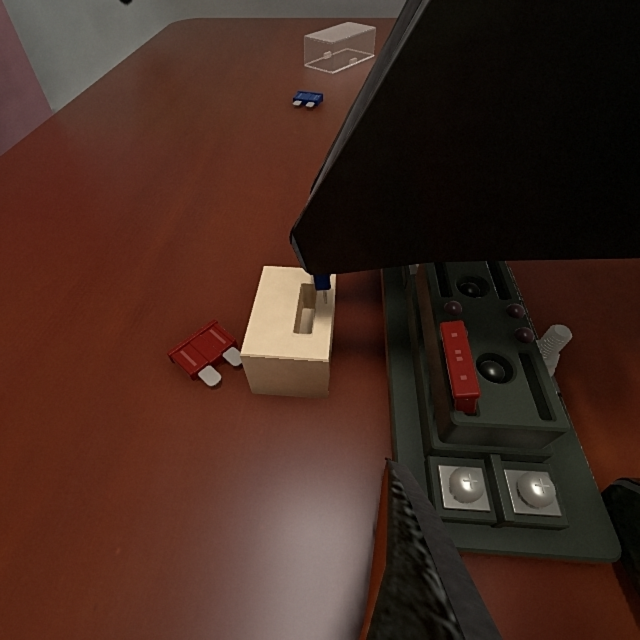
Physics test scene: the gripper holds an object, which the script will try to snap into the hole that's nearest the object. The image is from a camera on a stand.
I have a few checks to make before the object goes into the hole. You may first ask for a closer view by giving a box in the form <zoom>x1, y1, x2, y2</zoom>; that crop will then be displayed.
<zoom>270, 220, 420, 370</zoom>
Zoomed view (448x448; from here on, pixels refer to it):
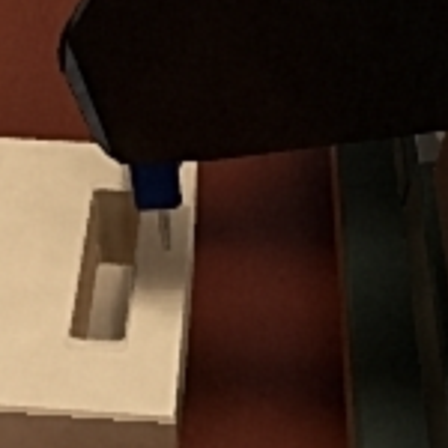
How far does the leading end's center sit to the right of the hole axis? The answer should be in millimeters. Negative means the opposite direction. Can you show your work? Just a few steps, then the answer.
Leading end at (167, 209), hole at (107, 260)
Gap along the axis ≈ 2.2 mm
Pushed straight in, it lands at (166, 224)
Its miss has a component of 59.8 px to the right
Scale that way ≈ 10.11 px/mm
Offset = 59.8 / 10.11 = 5.9 mm
Answer: 5.9
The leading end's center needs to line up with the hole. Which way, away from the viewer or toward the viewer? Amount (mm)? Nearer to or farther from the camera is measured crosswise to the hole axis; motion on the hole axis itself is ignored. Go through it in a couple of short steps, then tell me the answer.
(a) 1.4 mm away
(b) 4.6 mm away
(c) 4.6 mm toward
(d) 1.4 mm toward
Leading end at (167, 209), hole at (107, 260)
Gap along the axis ≈ 2.2 mm
Pushed straight in, it lands at (166, 224)
Its miss has a component of 34.8 px away from the viewer
Scale that way ≈ 7.52 px/mm
Offset = 34.8 / 7.52 = 4.6 mm
Answer: c
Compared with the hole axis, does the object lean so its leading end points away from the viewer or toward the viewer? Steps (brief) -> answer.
If it were straight, the object would be seen about 44° from end-on
It's seen about 51° from end-on
Its tail end leans 51 - 44 = 7° away from the viewer, so its leading end points toward the viewer
Answer: Toward
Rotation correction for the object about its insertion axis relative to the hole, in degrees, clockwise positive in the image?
+5
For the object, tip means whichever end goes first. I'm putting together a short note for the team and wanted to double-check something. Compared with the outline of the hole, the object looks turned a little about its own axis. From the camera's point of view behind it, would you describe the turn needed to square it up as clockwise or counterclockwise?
Clockwise
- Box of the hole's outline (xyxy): [68, 188, 142, 341]
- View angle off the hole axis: 41 deg
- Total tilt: 10 deg
